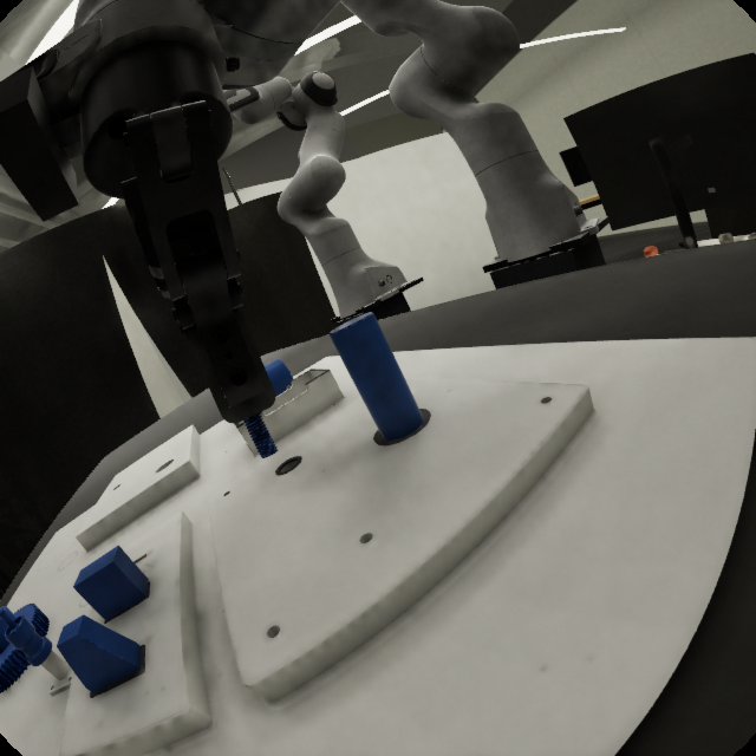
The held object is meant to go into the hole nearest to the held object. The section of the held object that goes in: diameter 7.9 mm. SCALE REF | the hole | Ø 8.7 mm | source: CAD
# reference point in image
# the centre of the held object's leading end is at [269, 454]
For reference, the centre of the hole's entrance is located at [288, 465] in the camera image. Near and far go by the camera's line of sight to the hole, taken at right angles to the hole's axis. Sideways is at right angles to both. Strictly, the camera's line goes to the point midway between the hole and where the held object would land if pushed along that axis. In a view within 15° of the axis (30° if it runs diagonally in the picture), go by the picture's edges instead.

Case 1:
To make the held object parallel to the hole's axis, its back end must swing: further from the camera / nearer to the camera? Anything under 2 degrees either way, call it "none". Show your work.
Lower end at [269, 454]
10 mm back along its center line: [258, 432]
If it were straight, that would be at [256, 433]
The difference has a component of 0.7 px further from the camera
At about 0.58 px/mm, that's 0.7 / 0.58 = 1.2 mm
Its back end leans asin(1.2 / 10) = 7° that way, so its lower end points nearer to the camera
=> nearer
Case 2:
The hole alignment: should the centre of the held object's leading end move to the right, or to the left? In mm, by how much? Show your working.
Lower end at [269, 454], hole at [288, 465]
Gap along the axis ≈ 6.9 mm
Pushed straight in, it lands at [278, 467]
Its miss has a component of 9.6 px to the left
Scale that way ≈ 2.43 px/mm
Offset = 9.6 / 2.43 = 4.0 mm
=> right, 4.0 mm
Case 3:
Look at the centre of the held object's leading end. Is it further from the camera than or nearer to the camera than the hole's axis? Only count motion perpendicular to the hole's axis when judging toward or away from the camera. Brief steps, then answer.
Lower end at [269, 454], hole at [288, 465]
Gap along the axis ≈ 6.9 mm
Pushed straight in, it lands at [278, 467]
Its miss has a component of 3.6 px further from the camera
Scale that way ≈ 0.85 px/mm
Offset = 3.6 / 0.85 = 4.2 mm
=> further
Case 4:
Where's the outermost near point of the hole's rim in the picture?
[290, 468]
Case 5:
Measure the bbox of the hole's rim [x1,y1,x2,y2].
[279, 458, 298, 472]
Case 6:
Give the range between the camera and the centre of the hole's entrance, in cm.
14.6 cm
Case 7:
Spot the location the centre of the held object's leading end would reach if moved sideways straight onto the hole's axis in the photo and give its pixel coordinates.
[279, 451]
